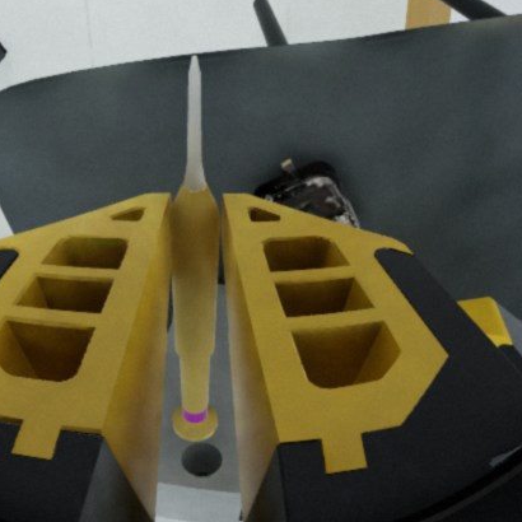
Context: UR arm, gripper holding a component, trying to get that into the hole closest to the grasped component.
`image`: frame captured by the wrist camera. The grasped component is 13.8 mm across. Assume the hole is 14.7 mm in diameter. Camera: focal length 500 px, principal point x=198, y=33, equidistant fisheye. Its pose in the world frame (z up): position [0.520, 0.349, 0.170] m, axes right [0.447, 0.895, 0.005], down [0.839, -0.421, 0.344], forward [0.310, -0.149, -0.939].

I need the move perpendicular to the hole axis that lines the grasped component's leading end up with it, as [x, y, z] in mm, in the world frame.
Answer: [0.9, 1.7, 0.1]

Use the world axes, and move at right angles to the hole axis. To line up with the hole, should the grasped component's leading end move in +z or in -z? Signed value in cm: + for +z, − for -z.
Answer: 0.01

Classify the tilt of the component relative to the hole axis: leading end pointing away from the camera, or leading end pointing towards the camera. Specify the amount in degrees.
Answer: away, 1.0°

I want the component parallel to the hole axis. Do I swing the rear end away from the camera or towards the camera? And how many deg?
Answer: away, 1.0°

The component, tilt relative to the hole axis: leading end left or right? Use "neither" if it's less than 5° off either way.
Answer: neither

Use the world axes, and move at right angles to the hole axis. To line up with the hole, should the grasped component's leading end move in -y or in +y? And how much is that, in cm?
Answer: +y, 0.17 cm

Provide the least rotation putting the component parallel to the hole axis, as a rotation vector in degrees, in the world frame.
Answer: [0, -1, 1]

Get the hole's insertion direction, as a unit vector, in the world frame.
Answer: [0.90, -0.44, 0.00]

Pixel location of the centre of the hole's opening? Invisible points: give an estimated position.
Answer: x=201, y=459

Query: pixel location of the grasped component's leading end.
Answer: x=195, y=424

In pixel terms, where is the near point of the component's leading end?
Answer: x=195, y=442

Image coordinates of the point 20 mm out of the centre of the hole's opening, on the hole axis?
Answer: x=201, y=440

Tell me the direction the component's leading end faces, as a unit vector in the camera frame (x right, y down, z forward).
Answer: [0.00, 0.93, 0.36]

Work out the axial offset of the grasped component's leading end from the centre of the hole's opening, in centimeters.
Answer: 3.38 cm

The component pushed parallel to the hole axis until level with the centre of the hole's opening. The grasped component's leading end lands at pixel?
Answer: x=196, y=459

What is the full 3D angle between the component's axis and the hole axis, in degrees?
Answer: 1.2°
